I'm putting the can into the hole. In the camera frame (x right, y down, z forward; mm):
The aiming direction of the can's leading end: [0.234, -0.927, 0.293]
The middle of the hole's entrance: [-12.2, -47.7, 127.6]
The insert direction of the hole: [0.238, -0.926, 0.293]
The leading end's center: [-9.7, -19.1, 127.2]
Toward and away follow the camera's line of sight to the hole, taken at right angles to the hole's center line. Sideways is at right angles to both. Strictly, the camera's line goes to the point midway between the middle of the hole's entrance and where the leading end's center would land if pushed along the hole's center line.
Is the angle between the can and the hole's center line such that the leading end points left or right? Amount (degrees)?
left, 0.2°

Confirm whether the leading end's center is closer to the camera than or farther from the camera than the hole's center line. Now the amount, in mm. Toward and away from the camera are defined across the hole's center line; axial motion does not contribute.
farther, 6 mm

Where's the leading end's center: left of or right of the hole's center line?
right
